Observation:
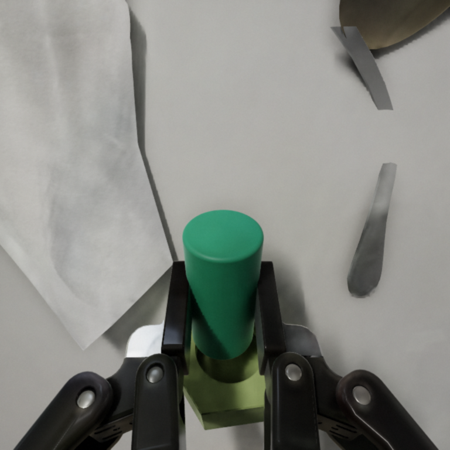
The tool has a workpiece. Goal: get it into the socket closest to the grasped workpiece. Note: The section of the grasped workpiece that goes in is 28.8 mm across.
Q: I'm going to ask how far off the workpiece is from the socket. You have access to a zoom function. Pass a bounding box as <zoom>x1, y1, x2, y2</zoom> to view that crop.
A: <zoom>90, 170, 370, 450</zoom>
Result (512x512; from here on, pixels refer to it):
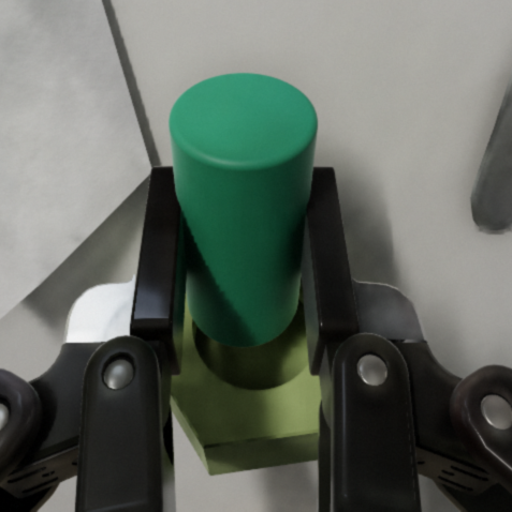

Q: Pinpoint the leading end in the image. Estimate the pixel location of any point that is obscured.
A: (242, 296)

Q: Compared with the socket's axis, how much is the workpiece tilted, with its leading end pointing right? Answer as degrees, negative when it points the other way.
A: -1

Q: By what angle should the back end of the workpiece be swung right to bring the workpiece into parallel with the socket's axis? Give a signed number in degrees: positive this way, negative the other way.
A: -1

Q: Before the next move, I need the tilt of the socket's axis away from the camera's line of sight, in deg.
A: 23

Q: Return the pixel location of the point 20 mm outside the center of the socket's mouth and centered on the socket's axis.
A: (256, 285)

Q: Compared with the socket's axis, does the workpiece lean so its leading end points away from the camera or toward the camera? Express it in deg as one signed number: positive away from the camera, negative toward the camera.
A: -7

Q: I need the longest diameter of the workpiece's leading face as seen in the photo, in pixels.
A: 111

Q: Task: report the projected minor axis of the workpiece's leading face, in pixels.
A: 99

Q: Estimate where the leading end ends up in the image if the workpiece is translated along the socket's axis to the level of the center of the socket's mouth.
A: (242, 304)

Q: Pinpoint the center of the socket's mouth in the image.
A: (255, 321)

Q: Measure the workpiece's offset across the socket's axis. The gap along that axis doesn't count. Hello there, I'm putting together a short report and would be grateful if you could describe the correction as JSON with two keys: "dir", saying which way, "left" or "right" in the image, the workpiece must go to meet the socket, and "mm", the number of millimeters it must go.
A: {"dir": "right", "mm": 3.4}

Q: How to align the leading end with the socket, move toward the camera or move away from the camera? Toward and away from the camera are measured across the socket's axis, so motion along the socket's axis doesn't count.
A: toward

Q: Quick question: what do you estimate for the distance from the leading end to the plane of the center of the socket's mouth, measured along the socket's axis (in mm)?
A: 4.8

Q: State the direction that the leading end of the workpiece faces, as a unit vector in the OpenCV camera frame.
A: [-0.01, 0.79, 0.61]

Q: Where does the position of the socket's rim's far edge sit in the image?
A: (254, 262)

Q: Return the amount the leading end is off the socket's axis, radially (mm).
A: 5.7
